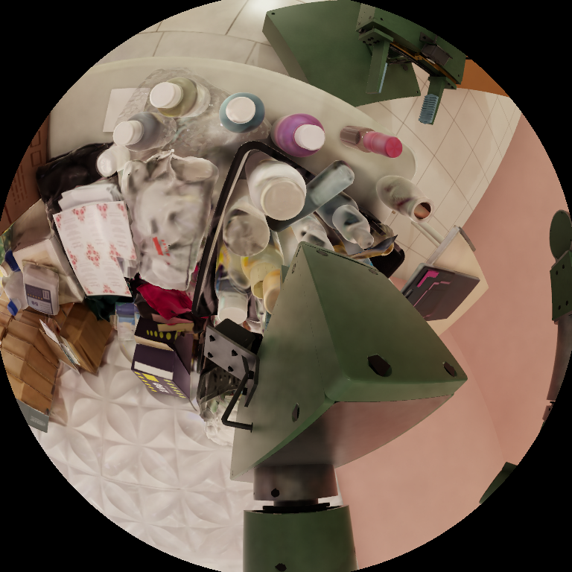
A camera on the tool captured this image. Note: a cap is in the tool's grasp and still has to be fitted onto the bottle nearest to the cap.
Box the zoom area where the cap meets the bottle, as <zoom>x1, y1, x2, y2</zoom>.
<zoom>240, 240, 340, 340</zoom>
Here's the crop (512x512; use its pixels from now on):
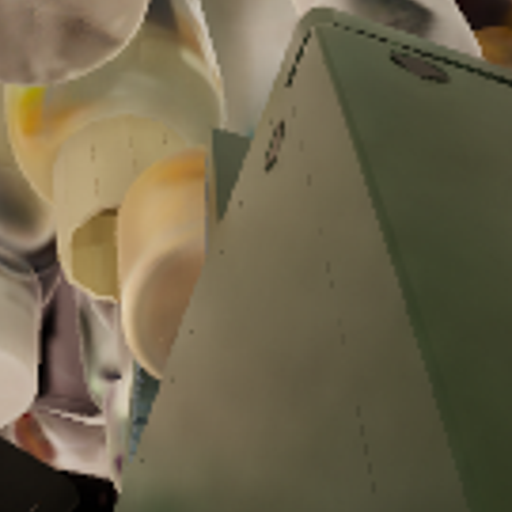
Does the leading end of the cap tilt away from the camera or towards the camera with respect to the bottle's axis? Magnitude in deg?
15° away
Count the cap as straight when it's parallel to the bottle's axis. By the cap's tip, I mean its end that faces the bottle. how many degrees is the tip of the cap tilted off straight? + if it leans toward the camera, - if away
-15°
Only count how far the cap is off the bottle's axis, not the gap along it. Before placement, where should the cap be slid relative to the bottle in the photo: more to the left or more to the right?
It should be slid more to the left.
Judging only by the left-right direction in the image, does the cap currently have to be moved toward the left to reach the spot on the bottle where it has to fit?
Yes
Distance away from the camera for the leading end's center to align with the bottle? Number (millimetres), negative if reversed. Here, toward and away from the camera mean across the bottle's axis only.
+12
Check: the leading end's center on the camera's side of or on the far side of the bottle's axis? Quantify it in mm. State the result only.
12 mm to the camera's side
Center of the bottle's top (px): [134, 253]
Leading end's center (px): [210, 228]
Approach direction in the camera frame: [-0.17, -0.70, 0.69]
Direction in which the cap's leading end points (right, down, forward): [-0.13, -0.51, 0.85]
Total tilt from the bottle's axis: 15°
